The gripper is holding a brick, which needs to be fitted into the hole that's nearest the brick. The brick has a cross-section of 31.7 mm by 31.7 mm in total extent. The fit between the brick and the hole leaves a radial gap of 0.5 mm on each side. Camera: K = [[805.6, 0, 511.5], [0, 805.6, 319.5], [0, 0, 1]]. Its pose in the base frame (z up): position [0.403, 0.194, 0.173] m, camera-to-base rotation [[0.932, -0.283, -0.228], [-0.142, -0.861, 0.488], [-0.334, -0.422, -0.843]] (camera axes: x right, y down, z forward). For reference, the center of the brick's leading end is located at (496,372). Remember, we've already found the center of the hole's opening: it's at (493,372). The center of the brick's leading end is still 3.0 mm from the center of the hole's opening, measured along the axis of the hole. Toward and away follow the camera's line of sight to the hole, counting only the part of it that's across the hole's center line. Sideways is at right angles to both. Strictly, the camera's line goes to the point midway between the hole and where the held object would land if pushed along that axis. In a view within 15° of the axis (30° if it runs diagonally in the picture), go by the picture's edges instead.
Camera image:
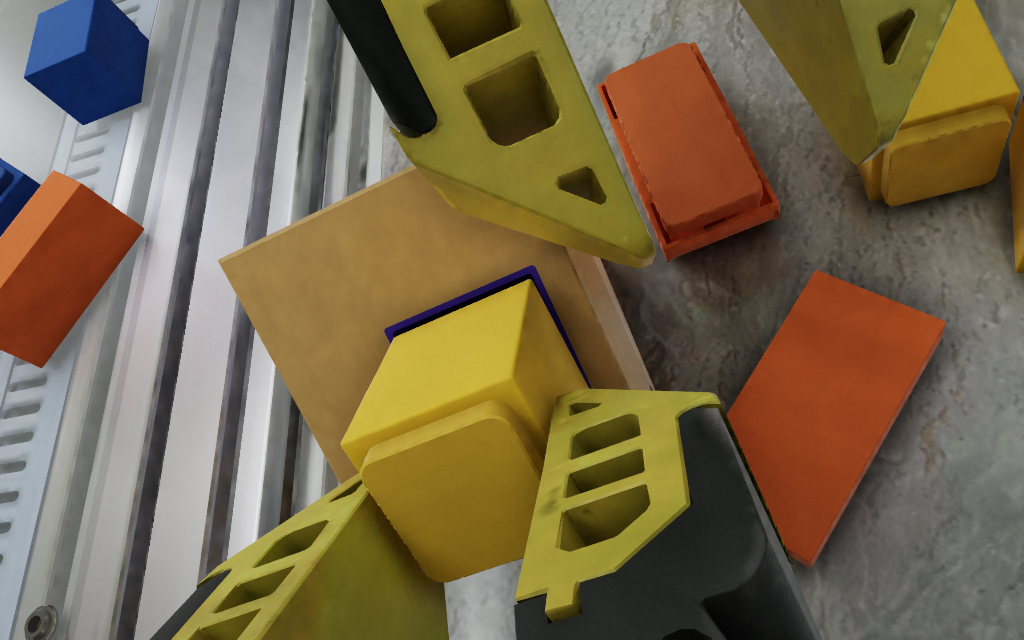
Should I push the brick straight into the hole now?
Not yet. Swing the brick's rear end 6 degrees left and 7 degrees towards the camera, pivoting on its leading end. Move the brick 0.6 mm left and 1.6 mm away from the camera. Then slide it straight in.
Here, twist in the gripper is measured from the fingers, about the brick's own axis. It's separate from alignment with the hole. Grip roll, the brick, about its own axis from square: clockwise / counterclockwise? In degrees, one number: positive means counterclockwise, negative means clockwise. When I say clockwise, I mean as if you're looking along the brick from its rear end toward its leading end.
1
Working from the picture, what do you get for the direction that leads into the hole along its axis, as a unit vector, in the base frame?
[0.00, 0.68, -0.73]
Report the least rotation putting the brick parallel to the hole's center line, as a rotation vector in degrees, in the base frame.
[-10, 0, 0]
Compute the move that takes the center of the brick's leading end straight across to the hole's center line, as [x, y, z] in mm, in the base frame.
[-1.5, -0.5, -0.5]
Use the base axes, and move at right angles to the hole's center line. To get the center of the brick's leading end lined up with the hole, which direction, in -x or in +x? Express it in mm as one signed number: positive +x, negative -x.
-1.5
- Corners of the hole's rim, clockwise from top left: (391,332), (530,272), (596,412), (458,464)
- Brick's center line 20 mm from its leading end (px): (484,425)
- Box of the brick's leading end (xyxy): [392, 277, 598, 456]
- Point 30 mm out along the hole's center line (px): (464,430)
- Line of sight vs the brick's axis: 30 degrees
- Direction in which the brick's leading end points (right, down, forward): [0.10, -0.43, 0.90]
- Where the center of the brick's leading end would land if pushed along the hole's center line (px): (498,367)
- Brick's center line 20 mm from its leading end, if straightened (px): (478,409)
